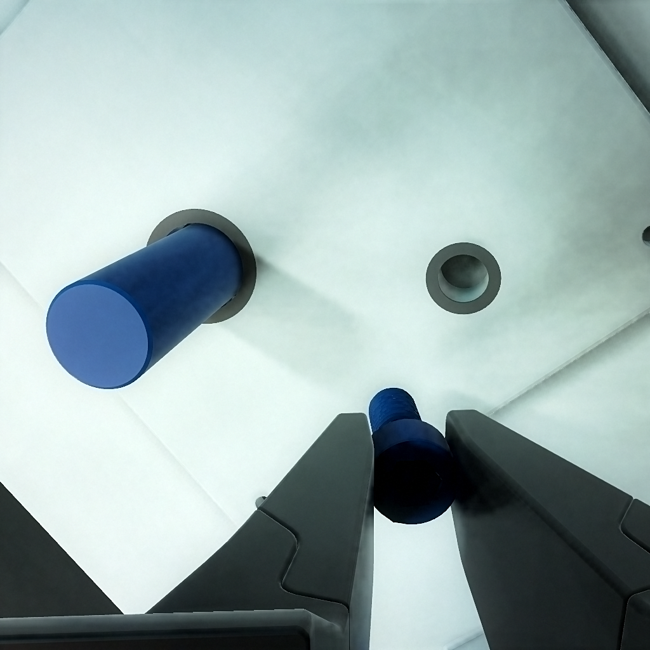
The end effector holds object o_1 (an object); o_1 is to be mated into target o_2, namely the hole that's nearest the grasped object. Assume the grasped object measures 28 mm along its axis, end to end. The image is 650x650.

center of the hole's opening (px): x=463, y=279
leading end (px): x=391, y=408
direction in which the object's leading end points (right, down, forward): [-0.02, -0.25, 0.97]
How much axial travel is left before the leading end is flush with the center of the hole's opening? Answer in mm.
Hard to tell when looking along the axis: roughly 9 to 24 mm. A look from the side would help.
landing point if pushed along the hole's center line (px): x=399, y=379
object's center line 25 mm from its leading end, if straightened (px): x=370, y=482
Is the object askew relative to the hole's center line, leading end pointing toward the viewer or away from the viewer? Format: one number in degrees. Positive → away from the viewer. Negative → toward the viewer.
6
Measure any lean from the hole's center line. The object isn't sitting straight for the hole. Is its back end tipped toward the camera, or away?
Toward
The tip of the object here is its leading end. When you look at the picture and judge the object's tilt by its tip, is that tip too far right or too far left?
The tip is too far left.
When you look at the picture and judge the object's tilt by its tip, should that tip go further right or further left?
The tip should go further right.
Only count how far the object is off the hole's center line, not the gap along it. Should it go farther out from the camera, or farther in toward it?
Farther in toward the camera, 22 mm.
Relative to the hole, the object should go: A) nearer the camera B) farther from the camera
A
